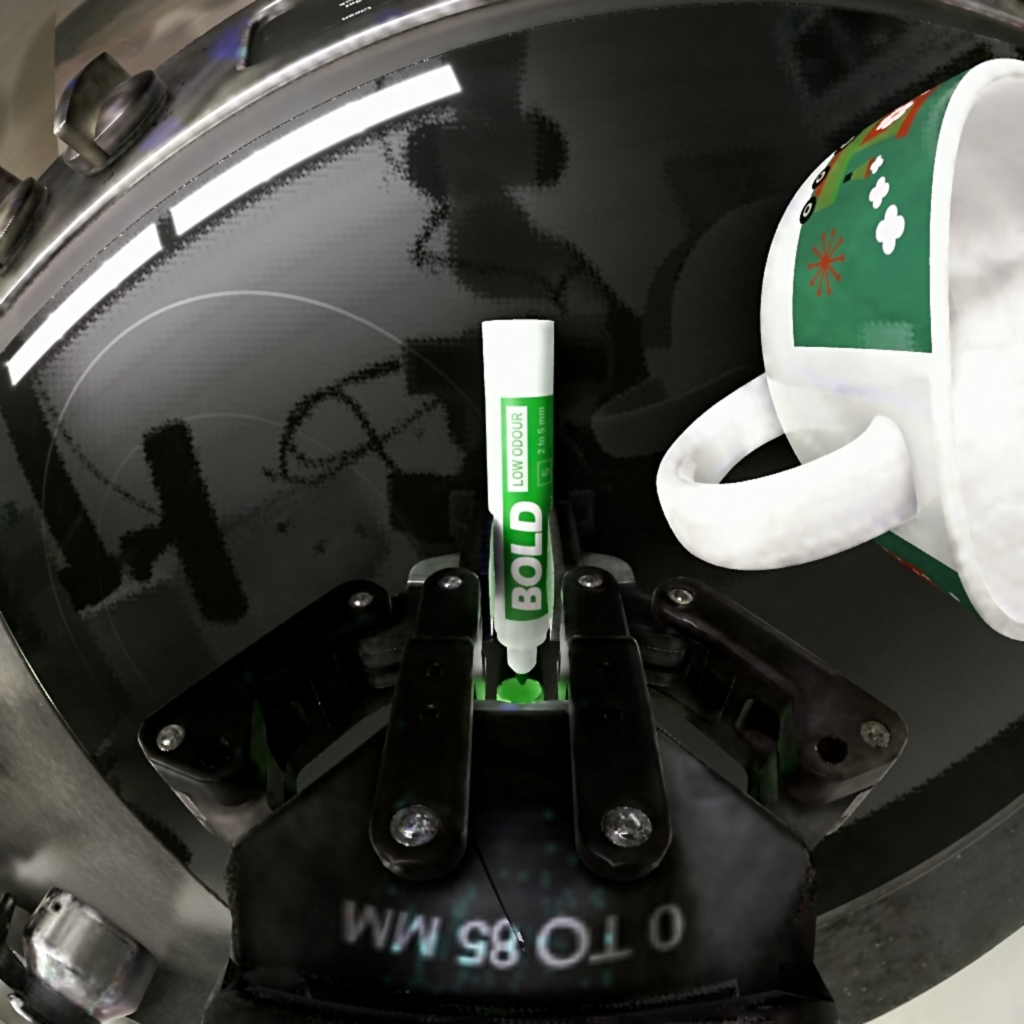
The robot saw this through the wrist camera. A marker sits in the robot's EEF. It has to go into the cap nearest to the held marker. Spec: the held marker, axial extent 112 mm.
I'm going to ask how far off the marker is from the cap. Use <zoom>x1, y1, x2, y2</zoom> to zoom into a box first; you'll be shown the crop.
<zoom>460, 620, 600, 760</zoom>
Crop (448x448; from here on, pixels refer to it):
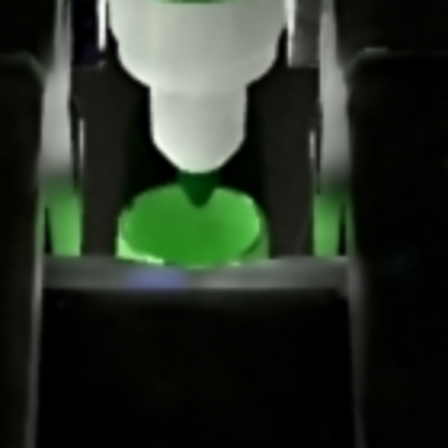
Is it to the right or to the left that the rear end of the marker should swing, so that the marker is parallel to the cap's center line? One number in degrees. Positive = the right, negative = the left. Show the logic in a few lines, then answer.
Leading end at (198, 203)
20 mm back along its center line: (197, 43)
If it were straight, that would be at (199, 40)
The difference has a component of 1.7 px to the left
At about 10.26 px/mm, that's 1.7 / 10.26 = 0.2 mm
Its rear end leans asin(0.2 / 20) = 1° that way, so its leading end points to the right
So: 1
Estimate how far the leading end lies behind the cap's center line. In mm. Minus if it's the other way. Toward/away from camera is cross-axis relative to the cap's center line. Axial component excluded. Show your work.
Leading end at (198, 203), cap at (192, 224)
Gap along the axis ≈ 0.8 mm
Pushed straight in, it lands at (198, 209)
Its miss has a component of 15.0 px away from the viewer
Scale that way ≈ 5.76 px/mm
Offset = 15.0 / 5.76 = 2.6 mm
So: 2.6
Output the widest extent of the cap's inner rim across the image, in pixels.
134 px
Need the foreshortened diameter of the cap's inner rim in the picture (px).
80 px
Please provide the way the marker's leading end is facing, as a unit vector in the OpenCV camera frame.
[0.02, 0.94, 0.33]
